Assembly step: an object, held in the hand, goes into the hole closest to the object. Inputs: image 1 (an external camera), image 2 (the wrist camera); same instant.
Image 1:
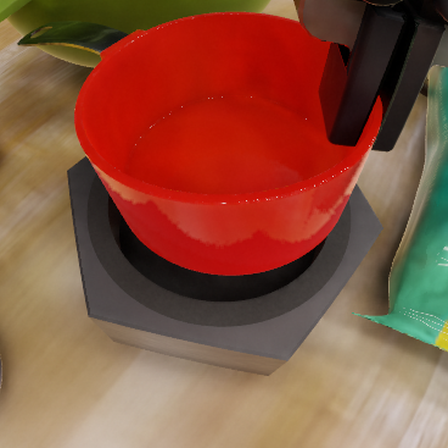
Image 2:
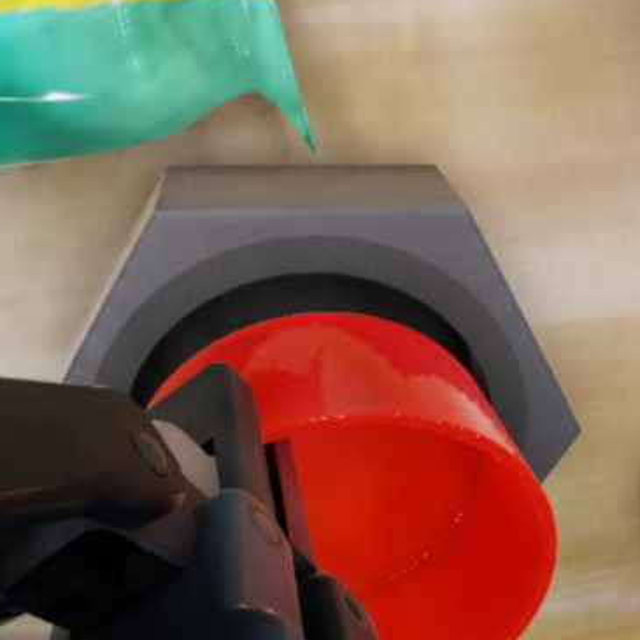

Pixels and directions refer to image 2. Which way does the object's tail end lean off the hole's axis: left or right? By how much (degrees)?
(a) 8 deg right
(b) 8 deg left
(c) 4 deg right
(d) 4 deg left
c
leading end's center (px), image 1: (231, 170)
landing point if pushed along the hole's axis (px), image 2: (307, 432)
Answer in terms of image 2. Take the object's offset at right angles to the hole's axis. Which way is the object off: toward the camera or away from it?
Toward the camera, 3.5 mm.
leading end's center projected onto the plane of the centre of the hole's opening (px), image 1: (229, 197)
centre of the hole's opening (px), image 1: (220, 193)
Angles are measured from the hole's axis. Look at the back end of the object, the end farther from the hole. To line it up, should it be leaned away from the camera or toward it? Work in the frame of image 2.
Toward it
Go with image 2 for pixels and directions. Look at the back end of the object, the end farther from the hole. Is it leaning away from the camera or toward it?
Away
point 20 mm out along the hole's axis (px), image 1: (222, 152)
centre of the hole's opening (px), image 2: (310, 446)
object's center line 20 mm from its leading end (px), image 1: (228, 122)
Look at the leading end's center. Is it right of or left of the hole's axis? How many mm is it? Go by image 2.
0.1 mm left
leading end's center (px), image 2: (312, 470)
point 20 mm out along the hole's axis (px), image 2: (317, 501)
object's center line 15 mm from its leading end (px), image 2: (325, 519)
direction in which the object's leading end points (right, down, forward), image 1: [0.11, 0.45, 0.89]
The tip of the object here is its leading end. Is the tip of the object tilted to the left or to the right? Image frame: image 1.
The tip is tilted to the right.
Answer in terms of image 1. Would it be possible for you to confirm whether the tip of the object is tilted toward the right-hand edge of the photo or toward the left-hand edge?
It is tilted toward the right-hand edge.
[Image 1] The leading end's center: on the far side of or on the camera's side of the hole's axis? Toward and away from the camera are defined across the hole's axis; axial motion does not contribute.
camera's side
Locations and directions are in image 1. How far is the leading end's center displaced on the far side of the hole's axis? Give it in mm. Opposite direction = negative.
-1.6
